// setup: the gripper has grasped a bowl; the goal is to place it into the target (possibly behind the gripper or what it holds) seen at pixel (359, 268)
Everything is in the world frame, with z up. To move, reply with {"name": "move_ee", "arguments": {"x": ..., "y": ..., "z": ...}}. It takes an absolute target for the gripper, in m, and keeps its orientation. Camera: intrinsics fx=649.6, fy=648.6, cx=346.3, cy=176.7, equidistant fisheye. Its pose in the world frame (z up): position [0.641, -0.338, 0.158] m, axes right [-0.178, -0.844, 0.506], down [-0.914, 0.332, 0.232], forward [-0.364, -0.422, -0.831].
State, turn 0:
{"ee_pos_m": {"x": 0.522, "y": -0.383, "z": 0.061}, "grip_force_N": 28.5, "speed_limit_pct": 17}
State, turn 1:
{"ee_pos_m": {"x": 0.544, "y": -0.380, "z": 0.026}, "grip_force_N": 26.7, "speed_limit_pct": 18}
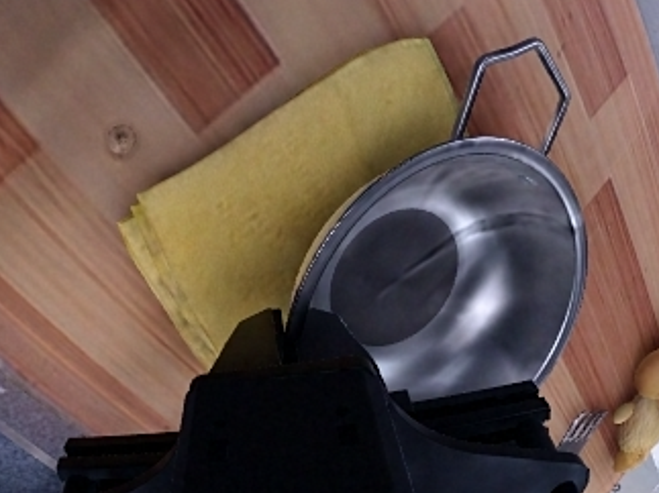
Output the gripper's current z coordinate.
0.026
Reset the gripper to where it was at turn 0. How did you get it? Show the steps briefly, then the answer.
Now at {"x": 0.544, "y": -0.380, "z": 0.026}
Move by {"x": -0.022, "y": -0.003, "z": 0.035}
x: 0.544 - 0.022 = 0.522
y: -0.380 - 0.003 = -0.383
z: 0.026 + 0.035 = 0.061
So: {"name": "move_ee", "arguments": {"x": 0.522, "y": -0.383, "z": 0.061}}
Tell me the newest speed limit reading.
18%
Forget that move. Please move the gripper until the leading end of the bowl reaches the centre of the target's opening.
{"name": "move_ee", "arguments": {"x": 0.549, "y": -0.372, "z": 0.021}}
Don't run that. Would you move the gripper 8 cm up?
{"name": "move_ee", "arguments": {"x": 0.544, "y": -0.380, "z": 0.106}}
